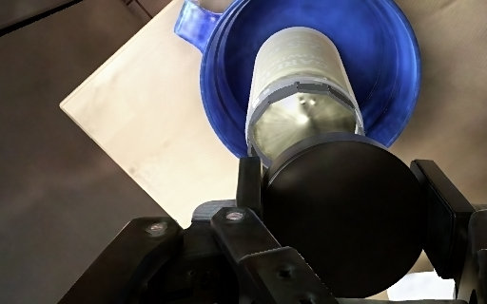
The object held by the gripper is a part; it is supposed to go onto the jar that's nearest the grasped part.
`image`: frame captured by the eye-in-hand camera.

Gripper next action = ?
Tilt the part's rear end 6 deg left and 11 deg away from the camera, pivoting on its leading end. Move the part 6.3 mm left and 6.5 mm toward the camera. Then push it straight on.
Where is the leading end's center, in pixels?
(335, 209)
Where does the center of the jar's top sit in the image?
(305, 145)
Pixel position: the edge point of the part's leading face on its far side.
(350, 281)
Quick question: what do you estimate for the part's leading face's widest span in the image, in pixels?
161 px
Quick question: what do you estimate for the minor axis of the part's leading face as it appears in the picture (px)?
149 px
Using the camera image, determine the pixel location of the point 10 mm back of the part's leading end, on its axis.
(341, 220)
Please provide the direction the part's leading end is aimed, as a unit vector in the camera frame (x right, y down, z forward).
[0.00, -0.22, 0.97]
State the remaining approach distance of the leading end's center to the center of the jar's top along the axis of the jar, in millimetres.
39.6 mm
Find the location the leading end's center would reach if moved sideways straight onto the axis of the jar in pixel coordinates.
(313, 195)
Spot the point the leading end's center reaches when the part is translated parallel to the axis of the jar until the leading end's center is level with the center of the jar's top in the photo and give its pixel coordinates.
(324, 156)
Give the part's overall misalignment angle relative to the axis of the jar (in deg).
12 deg
